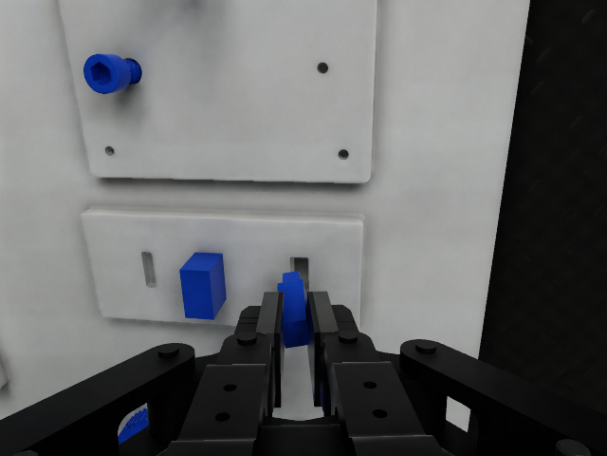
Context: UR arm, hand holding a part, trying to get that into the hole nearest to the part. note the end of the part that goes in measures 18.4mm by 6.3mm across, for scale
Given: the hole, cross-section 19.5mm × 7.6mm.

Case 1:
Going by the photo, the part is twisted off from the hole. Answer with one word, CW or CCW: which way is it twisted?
CCW
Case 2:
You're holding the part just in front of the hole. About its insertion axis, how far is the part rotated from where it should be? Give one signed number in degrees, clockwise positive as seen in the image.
-9°
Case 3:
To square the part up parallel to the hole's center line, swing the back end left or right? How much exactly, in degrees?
9 deg left
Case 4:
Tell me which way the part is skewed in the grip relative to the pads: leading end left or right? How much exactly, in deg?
0 deg
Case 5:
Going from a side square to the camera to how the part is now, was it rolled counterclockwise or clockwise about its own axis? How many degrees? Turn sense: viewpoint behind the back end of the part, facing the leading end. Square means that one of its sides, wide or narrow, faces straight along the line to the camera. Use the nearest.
9 deg counterclockwise
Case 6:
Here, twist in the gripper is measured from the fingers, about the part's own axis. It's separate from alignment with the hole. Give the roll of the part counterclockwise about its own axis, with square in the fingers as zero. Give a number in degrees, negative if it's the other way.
10
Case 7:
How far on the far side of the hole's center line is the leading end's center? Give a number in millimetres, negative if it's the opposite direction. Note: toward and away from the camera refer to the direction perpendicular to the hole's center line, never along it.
0
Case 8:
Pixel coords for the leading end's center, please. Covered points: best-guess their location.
(295, 293)
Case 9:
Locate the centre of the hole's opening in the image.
(299, 279)
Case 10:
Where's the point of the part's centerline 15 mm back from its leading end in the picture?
(295, 314)
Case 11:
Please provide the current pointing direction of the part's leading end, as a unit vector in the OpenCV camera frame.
[-0.03, -0.37, 0.93]
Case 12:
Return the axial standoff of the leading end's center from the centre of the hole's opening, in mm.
12
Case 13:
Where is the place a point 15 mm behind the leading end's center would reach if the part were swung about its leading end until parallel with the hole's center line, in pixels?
(288, 314)
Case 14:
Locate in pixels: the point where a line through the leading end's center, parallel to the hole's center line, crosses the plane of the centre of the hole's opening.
(299, 279)
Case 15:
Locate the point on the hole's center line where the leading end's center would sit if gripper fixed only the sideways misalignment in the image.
(294, 293)
